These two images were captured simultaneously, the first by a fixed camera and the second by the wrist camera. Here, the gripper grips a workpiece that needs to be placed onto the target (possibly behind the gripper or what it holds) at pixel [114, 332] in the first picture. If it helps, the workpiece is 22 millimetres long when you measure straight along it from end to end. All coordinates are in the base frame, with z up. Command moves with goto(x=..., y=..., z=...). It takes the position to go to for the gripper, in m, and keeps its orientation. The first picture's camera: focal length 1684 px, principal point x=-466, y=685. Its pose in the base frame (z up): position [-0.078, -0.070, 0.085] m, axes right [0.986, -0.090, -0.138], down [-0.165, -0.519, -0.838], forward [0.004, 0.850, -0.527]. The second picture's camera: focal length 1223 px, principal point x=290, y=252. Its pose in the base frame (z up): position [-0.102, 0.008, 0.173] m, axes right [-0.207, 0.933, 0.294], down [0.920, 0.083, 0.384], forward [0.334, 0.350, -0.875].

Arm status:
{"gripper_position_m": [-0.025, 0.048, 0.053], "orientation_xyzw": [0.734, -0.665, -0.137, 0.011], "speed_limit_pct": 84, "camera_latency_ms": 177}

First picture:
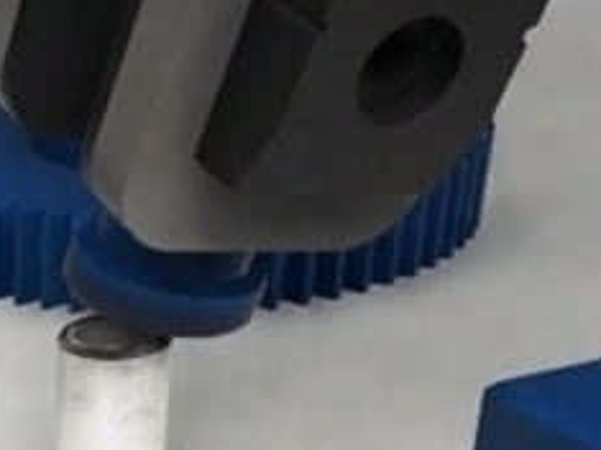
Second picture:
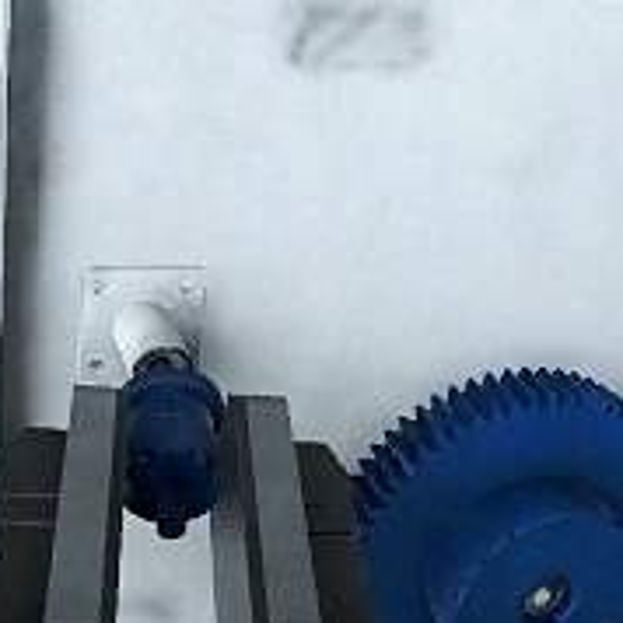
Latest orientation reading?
[0.734, -0.665, -0.137, 0.011]
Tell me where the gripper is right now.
[-0.025, 0.048, 0.053]
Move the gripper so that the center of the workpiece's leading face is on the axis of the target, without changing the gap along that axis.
goto(x=-0.028, y=0.047, z=0.053)
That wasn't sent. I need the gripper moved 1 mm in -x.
goto(x=-0.026, y=0.048, z=0.053)
